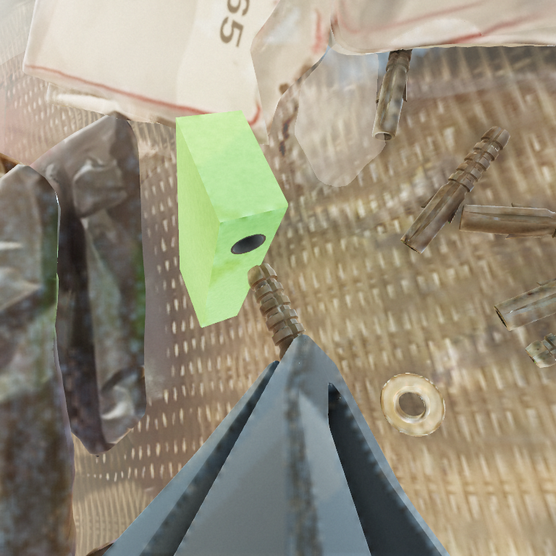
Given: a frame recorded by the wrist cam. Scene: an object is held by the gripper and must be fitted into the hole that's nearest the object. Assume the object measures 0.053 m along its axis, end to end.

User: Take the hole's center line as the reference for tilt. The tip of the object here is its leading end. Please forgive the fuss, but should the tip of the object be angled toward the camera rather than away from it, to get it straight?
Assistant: Yes
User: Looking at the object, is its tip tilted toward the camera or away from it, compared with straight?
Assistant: away
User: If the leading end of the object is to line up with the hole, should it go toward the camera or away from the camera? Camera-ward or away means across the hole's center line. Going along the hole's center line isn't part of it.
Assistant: toward
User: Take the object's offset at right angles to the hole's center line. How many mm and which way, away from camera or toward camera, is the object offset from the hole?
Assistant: 3.0 mm away from the camera.
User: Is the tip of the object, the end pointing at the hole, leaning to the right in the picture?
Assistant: No
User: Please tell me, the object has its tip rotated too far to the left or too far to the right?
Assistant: Too far to the left.
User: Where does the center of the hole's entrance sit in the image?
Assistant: (248, 244)
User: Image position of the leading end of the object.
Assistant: (257, 269)
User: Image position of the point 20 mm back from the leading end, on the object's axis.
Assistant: (285, 327)
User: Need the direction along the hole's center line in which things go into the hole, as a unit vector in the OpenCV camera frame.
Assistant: [-0.40, -0.88, 0.28]
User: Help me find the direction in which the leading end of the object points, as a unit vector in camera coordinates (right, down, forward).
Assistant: [-0.41, -0.83, 0.37]
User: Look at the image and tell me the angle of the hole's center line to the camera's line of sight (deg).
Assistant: 66.9 degrees
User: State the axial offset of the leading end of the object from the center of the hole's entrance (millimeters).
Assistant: 7.4 mm
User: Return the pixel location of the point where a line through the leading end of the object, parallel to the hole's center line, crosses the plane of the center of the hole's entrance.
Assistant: (248, 248)
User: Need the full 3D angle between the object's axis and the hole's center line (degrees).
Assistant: 5.8 degrees
